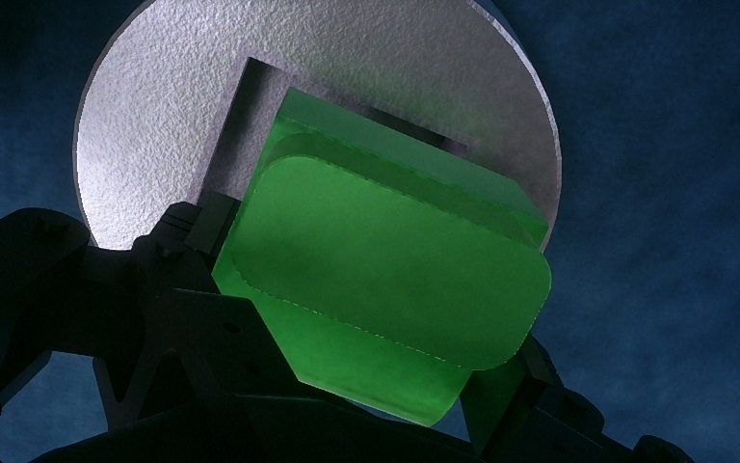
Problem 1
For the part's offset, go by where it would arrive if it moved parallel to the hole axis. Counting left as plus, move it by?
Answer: 11.8 mm
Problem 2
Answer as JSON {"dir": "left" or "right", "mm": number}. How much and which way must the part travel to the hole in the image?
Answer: {"dir": "left", "mm": 11.8}
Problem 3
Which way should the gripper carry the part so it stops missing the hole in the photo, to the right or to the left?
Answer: It should carry it to the left.
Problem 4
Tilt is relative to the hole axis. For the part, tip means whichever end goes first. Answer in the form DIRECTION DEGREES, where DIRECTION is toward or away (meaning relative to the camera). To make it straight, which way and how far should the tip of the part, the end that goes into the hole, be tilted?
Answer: toward 12.2
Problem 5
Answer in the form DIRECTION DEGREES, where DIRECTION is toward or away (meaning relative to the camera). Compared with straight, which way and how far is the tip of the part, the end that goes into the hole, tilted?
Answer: away 12.2
